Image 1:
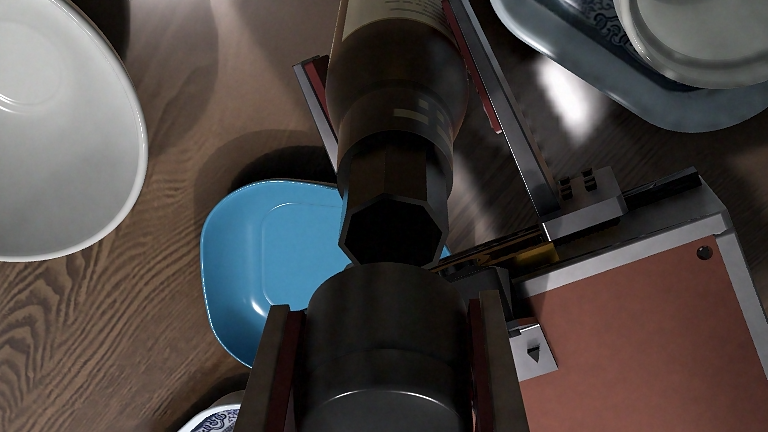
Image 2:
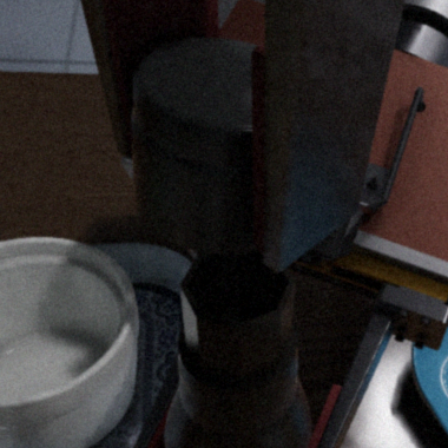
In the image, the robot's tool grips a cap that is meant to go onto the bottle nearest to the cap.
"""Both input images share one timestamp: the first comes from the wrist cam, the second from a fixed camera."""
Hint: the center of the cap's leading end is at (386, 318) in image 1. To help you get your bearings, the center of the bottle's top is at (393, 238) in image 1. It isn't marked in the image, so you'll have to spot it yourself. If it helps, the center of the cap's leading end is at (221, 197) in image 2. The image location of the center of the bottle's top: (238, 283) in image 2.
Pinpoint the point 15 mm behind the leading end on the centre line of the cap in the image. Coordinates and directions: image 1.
(385, 381)
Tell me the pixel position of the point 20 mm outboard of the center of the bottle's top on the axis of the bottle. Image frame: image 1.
(391, 296)
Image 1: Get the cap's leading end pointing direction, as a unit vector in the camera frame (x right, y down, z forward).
[0.01, -0.67, 0.74]
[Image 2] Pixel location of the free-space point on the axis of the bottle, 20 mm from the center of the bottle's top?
(238, 225)
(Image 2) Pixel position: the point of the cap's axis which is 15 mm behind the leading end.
(226, 135)
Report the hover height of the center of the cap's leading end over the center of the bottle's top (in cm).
3.13
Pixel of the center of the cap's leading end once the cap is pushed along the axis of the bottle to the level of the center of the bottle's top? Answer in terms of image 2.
(225, 294)
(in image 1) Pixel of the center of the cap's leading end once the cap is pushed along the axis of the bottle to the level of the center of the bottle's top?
(389, 223)
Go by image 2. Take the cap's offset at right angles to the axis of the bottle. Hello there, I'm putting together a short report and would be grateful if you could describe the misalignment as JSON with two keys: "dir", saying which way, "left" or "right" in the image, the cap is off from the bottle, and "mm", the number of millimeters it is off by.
{"dir": "left", "mm": 3.1}
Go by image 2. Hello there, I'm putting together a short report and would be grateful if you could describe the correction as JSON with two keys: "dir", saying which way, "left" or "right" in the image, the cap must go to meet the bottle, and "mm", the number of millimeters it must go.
{"dir": "right", "mm": 3.1}
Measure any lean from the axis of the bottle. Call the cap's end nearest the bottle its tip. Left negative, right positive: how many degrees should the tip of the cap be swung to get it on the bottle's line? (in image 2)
5°
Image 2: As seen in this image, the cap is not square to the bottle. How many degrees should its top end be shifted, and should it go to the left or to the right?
5 degrees, to the left
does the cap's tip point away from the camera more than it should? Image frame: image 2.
no
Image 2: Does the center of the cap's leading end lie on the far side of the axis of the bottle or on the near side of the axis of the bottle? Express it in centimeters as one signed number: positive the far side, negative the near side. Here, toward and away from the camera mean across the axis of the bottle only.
-0.31
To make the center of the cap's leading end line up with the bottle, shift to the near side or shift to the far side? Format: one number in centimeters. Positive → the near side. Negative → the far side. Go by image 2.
-0.31
